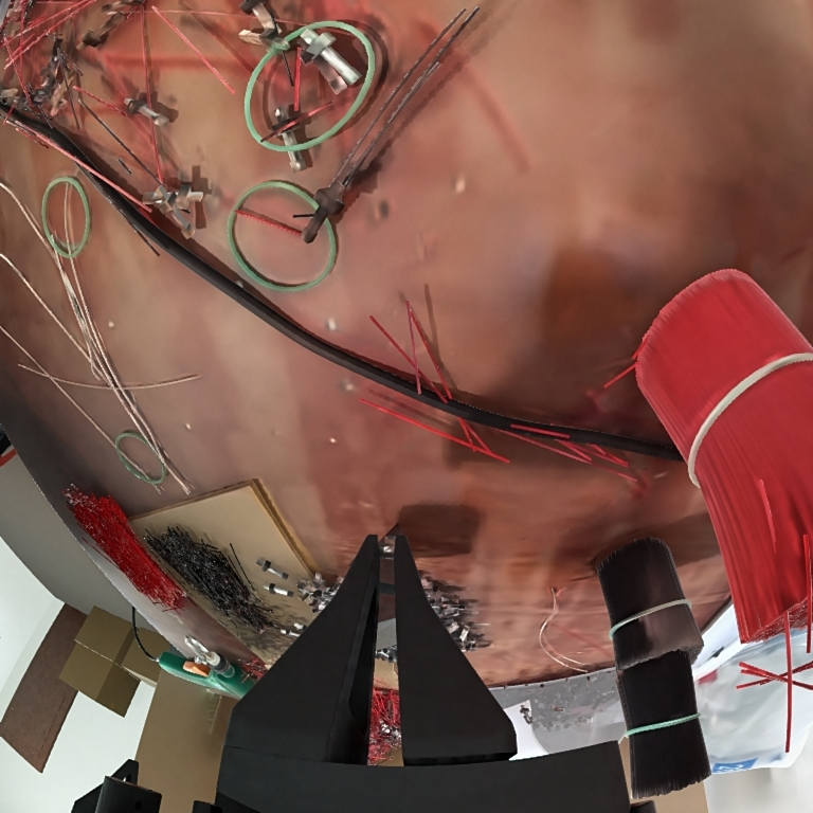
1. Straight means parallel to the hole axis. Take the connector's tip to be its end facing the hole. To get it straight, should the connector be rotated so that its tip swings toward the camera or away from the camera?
Toward the camera
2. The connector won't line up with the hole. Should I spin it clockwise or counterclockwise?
Spin it 10.2° clockwise.
